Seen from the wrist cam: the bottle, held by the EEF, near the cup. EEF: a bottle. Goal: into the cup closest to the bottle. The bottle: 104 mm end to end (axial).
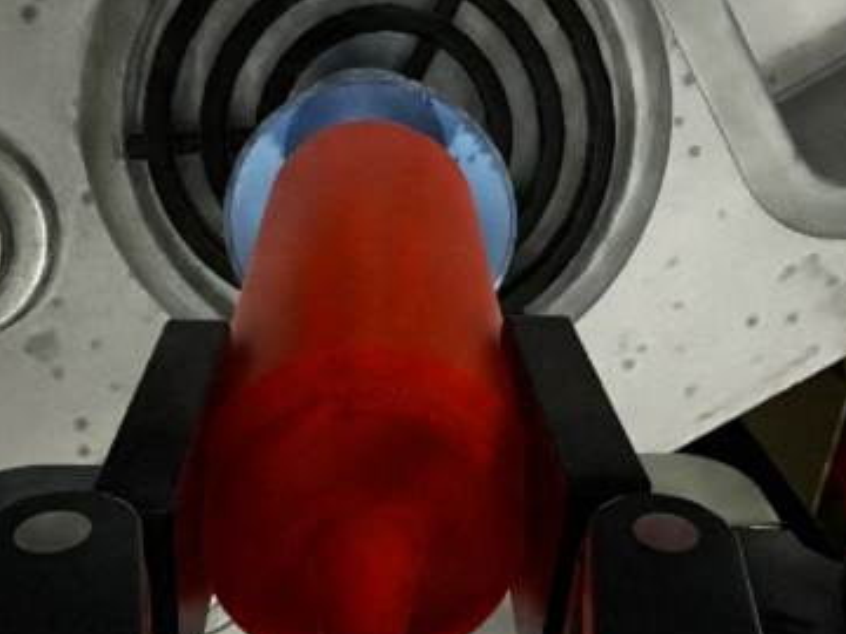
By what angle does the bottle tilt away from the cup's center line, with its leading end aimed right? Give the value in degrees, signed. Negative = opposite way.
1
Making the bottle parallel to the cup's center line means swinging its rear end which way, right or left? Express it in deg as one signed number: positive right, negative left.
1
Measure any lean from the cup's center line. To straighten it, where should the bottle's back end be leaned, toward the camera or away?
It should be leaned toward the camera.
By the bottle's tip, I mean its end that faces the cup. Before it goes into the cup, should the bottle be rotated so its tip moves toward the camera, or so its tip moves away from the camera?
It should be rotated so its tip moves away from the camera.
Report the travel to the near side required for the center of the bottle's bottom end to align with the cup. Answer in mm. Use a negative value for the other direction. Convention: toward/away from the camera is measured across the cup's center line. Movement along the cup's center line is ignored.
-2.1
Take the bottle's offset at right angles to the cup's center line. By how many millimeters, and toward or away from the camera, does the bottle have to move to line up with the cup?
2.1 mm away from the camera.
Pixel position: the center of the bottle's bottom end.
(371, 217)
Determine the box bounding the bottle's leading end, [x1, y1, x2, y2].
[267, 118, 473, 310]
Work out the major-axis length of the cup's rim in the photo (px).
280 px
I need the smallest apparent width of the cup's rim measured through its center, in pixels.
266 px
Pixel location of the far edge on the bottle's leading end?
(374, 310)
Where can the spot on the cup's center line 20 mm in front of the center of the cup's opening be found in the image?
(373, 258)
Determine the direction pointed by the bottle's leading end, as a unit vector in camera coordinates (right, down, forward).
[-0.10, -0.34, 0.93]
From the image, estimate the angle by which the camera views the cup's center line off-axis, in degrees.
15°
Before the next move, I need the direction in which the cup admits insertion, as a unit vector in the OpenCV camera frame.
[-0.12, -0.26, 0.96]
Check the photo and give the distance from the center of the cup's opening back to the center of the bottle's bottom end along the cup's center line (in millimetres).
4.1 mm
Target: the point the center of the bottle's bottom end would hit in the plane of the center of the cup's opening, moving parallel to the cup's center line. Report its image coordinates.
(371, 210)
